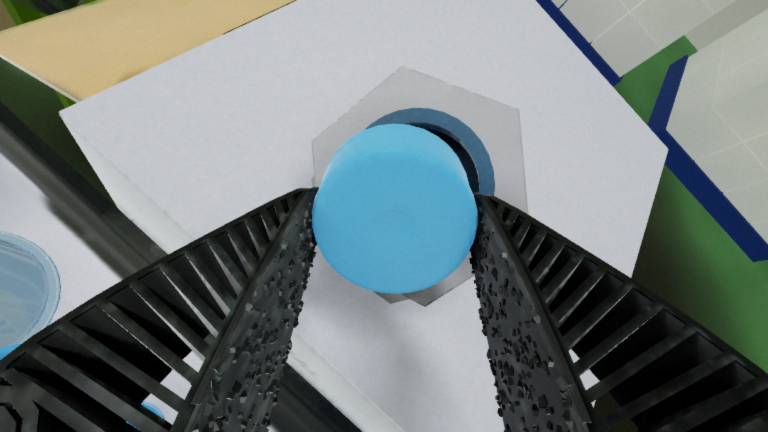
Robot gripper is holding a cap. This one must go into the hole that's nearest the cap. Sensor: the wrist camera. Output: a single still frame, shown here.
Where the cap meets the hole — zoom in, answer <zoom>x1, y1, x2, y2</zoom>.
<zoom>270, 50, 530, 310</zoom>
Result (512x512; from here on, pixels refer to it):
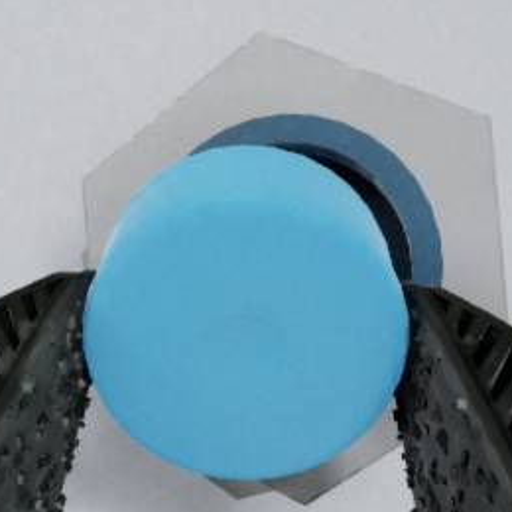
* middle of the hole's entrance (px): (282, 269)
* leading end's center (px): (245, 288)
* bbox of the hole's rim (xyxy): [162, 142, 412, 395]
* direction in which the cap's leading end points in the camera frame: [0.03, -0.46, 0.89]
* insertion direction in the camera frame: [0.24, -0.05, 0.97]
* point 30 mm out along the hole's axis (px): (239, 261)
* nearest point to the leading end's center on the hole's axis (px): (246, 262)
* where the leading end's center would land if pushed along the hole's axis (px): (281, 289)
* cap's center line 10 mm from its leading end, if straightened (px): (225, 287)
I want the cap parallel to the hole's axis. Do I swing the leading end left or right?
right
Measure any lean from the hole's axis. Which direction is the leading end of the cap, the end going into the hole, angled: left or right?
left
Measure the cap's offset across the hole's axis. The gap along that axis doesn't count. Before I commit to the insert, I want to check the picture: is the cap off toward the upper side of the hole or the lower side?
It's off toward the lower side in the picture.
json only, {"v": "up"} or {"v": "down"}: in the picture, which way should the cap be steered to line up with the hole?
{"v": "up"}
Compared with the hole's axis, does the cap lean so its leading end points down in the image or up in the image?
up
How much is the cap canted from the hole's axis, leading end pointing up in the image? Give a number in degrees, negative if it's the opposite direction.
24
